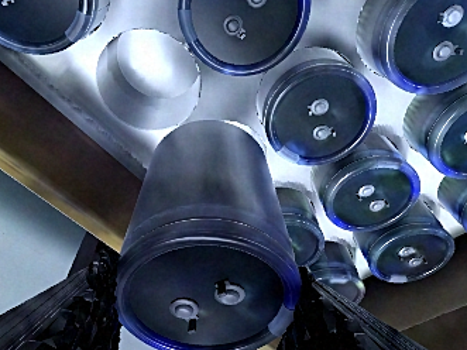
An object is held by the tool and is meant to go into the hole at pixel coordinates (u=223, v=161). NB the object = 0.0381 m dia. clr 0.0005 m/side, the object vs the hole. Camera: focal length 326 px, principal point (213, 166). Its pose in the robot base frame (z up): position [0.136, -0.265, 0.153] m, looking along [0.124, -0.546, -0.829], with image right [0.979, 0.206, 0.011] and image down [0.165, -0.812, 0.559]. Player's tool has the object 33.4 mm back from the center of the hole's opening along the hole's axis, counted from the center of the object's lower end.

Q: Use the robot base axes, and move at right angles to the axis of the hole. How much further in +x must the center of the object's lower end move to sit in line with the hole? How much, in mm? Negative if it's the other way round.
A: 9.5

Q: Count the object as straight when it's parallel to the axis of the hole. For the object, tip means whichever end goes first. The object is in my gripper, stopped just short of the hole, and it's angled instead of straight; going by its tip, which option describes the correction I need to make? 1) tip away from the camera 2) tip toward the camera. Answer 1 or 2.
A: 2

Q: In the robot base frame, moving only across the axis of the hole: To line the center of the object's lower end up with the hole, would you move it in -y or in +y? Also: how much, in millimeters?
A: 15.9 mm -y

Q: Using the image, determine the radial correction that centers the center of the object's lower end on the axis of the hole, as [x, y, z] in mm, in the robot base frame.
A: [9.5, -15.9, 0.0]

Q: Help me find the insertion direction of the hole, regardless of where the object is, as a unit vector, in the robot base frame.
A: [0.00, 0.00, -1.00]

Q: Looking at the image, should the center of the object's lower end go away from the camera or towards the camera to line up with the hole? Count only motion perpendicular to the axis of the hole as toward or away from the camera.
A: away

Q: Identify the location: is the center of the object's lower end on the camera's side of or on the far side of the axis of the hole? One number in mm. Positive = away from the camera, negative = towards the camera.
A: -17.7
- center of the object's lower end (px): (209, 172)
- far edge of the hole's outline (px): (223, 196)
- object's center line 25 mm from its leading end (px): (208, 222)
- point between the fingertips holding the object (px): (205, 288)
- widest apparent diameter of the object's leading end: 117 px
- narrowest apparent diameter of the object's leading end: 100 px
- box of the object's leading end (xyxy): [150, 118, 267, 218]
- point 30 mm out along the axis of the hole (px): (225, 206)
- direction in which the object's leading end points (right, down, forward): [0.00, -0.51, 0.86]
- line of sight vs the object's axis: 31°
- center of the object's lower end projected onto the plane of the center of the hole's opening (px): (209, 126)
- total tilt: 4°
